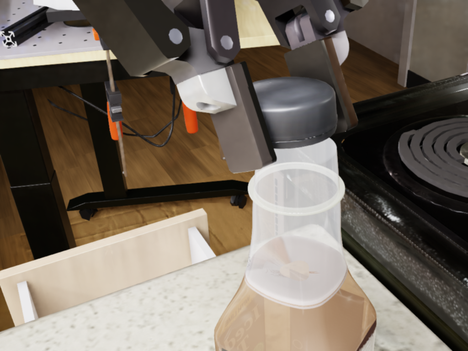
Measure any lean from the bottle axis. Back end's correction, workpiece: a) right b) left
a
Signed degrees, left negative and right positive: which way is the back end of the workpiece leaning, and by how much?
-1.6°
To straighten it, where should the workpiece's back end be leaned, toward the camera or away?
It should be leaned toward the camera.
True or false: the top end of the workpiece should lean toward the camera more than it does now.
True
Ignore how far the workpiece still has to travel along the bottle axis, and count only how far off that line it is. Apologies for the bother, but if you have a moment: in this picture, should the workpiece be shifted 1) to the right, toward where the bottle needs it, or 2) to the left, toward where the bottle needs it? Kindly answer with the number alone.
1
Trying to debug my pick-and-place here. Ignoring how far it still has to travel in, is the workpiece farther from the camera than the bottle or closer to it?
Farther
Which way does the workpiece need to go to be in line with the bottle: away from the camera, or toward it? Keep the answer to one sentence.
It needs to go toward the camera.
